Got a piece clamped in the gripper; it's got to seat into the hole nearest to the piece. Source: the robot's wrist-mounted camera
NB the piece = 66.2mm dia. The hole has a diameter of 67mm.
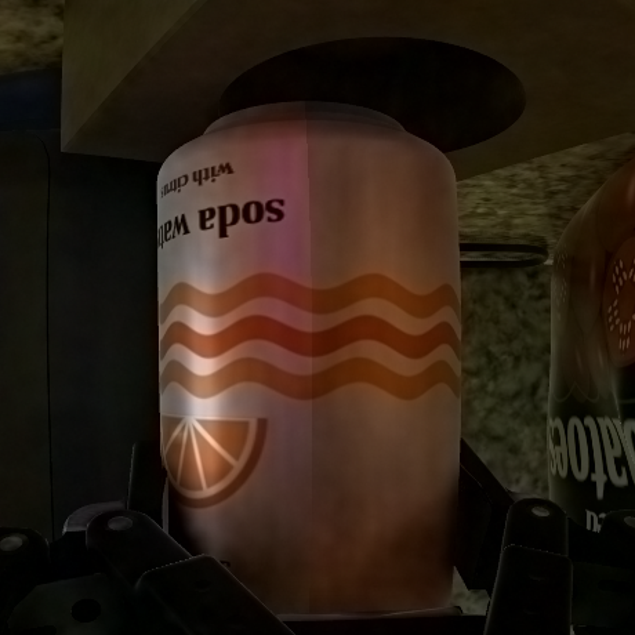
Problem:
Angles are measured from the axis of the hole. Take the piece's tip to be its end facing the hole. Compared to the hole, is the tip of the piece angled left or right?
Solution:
Right.

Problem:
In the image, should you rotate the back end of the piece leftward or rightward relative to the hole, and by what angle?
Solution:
Rightward, 2°

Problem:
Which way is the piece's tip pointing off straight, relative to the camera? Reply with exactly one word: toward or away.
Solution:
toward

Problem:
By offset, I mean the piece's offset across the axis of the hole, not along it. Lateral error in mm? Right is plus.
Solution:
-16 mm

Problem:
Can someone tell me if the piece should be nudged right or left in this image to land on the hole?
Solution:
It should be nudged right.

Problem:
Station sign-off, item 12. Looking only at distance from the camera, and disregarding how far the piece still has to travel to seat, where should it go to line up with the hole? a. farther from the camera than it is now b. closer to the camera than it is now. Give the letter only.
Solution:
b

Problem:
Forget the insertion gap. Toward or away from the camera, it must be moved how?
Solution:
Toward the camera
